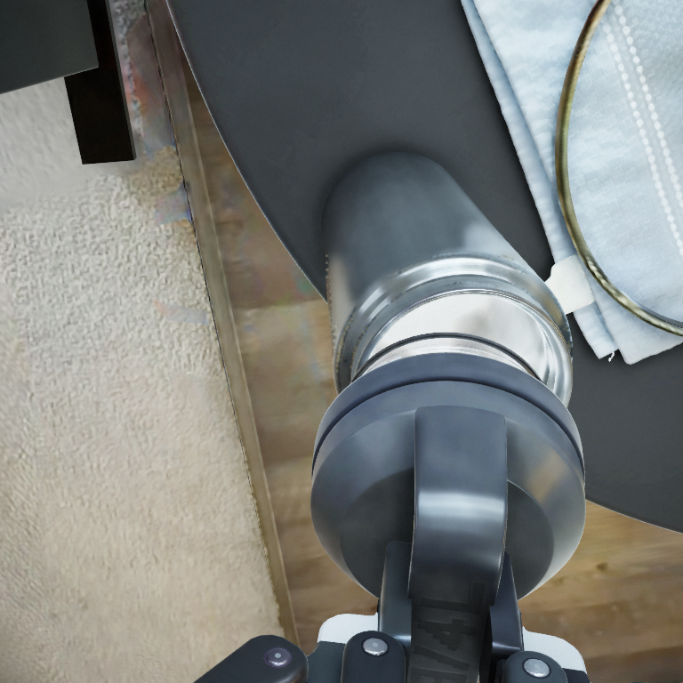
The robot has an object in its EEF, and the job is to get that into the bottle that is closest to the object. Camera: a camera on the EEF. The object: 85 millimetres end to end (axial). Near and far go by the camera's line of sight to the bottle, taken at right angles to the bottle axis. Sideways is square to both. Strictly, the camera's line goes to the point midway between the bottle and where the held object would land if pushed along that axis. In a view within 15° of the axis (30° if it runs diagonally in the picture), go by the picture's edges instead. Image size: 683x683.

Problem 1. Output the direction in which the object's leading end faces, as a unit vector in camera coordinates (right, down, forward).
[0.12, -0.51, 0.85]
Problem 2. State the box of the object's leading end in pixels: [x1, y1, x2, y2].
[342, 330, 551, 497]
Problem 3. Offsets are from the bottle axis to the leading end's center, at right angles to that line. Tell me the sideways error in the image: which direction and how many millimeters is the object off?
Left, 9.0 mm
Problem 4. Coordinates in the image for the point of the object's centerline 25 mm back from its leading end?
(445, 469)
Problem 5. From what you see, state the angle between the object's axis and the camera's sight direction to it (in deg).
36°
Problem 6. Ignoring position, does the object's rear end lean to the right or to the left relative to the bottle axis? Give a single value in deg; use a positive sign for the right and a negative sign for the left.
-12
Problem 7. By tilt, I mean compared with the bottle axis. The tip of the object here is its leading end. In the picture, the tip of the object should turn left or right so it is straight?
left
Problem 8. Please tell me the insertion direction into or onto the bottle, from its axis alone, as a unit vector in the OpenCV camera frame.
[-0.05, -0.40, 0.91]
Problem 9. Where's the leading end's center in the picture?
(445, 419)
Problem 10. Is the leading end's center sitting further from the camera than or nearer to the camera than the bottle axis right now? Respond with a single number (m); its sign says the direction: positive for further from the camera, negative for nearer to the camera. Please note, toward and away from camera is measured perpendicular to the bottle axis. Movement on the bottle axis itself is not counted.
0.0018
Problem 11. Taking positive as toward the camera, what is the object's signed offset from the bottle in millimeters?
-1.8 mm
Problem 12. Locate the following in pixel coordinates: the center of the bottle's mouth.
(463, 392)
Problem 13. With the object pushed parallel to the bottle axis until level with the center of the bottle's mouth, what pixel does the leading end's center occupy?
(440, 406)
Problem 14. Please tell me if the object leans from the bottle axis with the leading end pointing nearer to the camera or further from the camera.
Nearer
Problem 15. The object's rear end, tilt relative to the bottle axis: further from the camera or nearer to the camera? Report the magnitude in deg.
Further, 3°
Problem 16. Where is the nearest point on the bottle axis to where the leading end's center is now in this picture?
(469, 405)
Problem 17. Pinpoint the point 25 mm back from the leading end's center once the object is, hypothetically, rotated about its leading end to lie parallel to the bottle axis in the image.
(460, 461)
